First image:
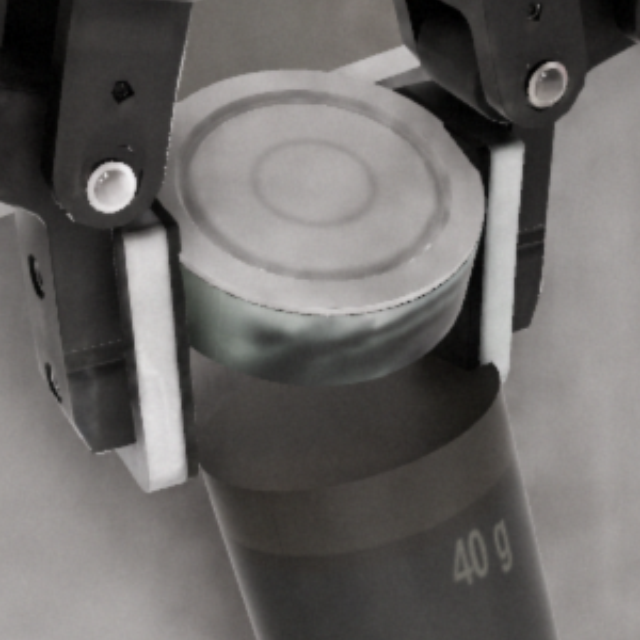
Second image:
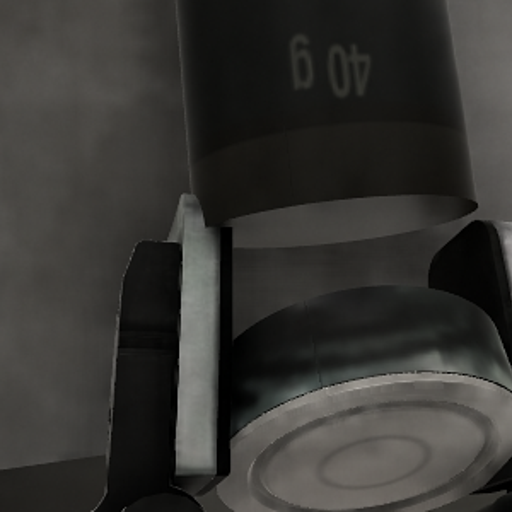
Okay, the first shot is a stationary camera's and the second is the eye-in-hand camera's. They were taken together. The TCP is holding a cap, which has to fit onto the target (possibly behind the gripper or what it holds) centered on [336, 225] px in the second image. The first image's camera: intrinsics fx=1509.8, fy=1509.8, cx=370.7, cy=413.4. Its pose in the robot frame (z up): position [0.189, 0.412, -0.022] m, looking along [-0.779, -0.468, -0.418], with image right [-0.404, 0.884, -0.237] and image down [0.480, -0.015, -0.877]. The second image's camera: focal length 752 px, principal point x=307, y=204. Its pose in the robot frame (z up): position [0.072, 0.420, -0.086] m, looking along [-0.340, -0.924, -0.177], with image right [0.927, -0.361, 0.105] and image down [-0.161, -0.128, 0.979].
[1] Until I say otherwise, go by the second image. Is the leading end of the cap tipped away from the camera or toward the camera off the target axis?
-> Away

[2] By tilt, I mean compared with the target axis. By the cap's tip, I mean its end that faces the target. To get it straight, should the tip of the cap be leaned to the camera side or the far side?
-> Lean it 33° to the camera side.

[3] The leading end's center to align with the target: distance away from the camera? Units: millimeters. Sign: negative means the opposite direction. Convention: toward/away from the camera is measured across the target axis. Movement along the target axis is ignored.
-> 0.2

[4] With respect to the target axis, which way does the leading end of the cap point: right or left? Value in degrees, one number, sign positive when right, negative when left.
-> -5

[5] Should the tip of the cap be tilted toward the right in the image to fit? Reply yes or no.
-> yes

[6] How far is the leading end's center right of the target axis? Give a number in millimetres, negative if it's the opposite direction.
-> 0.2
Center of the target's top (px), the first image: x=345, y=409
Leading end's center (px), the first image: x=303, y=259
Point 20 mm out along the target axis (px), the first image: x=306, y=266
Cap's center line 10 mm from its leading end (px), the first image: x=311, y=199
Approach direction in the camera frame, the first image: [0.24, 0.88, 0.42]
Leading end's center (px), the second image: x=355, y=376
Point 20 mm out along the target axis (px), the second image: x=352, y=367
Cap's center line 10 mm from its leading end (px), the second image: x=369, y=443
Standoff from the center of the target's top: 21.1 mm
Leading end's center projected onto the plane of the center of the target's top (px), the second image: x=338, y=225
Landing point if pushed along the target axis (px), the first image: x=345, y=410
